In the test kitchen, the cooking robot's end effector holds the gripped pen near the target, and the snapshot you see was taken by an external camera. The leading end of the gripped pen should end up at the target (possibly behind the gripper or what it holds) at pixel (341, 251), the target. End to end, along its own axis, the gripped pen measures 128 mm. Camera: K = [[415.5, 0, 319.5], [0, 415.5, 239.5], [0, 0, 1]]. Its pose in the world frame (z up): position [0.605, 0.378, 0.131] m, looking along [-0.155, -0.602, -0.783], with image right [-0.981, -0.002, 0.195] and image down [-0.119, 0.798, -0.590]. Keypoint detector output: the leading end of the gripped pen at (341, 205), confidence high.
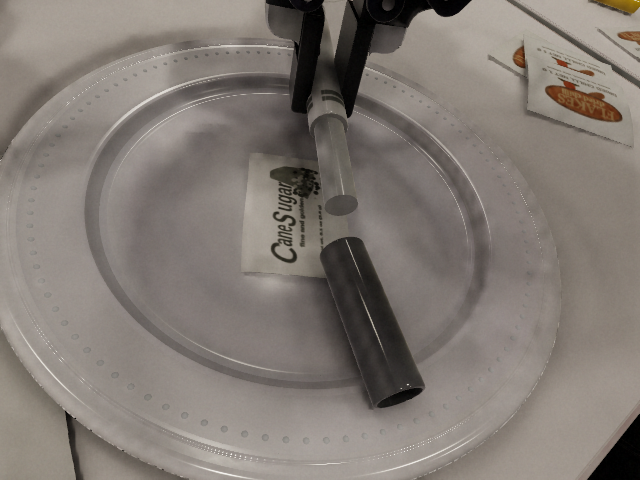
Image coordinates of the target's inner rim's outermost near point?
(336, 239)

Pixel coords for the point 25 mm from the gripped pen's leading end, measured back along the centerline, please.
(332, 150)

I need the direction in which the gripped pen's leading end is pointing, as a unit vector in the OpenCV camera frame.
[0.10, 0.83, -0.55]

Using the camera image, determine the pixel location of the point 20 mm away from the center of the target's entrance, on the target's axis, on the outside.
(323, 204)

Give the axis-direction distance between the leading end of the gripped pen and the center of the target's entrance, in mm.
13.5 mm

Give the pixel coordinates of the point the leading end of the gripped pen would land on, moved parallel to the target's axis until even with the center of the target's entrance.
(355, 238)

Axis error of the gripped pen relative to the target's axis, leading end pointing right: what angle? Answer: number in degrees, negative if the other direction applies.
-11

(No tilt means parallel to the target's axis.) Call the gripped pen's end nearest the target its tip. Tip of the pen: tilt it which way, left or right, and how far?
11° to the right

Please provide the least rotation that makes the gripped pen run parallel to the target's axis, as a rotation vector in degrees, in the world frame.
[5, 1, 10]

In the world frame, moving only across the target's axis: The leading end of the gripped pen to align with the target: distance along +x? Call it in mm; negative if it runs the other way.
2.8

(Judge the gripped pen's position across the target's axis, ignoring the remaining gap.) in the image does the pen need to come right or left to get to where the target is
left

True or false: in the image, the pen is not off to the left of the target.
True

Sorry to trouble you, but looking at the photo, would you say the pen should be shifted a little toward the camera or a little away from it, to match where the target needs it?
away

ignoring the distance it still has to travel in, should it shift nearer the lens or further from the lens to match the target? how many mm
further from the lens, 3.9 mm

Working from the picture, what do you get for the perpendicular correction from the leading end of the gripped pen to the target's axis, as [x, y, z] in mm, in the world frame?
[2.8, 1.1, -5.9]

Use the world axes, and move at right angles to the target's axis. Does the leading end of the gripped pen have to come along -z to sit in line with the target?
yes

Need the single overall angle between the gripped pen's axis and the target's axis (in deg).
11°
